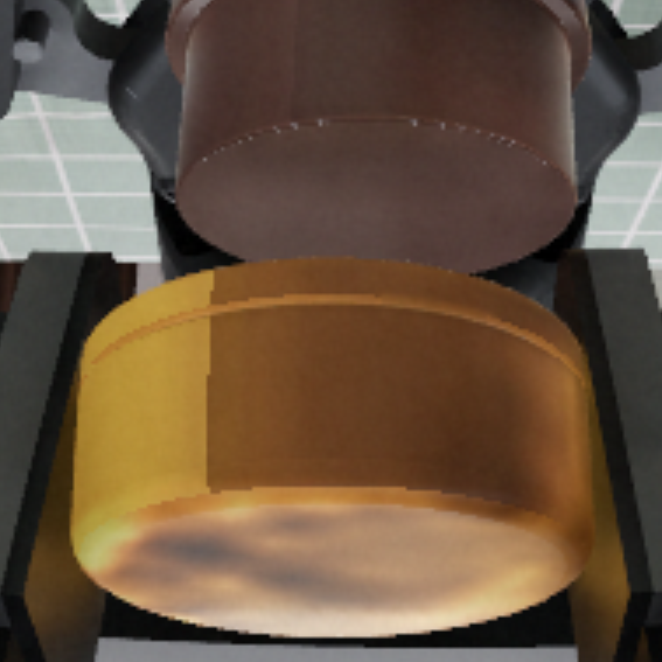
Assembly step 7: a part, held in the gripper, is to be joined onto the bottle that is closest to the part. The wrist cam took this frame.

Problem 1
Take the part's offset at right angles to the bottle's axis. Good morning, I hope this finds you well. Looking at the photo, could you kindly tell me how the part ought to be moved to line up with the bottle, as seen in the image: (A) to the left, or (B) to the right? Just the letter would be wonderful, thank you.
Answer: B
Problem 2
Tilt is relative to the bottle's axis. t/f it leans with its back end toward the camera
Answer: true
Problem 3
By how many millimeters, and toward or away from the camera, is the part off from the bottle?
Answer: 2.9 mm toward the camera.
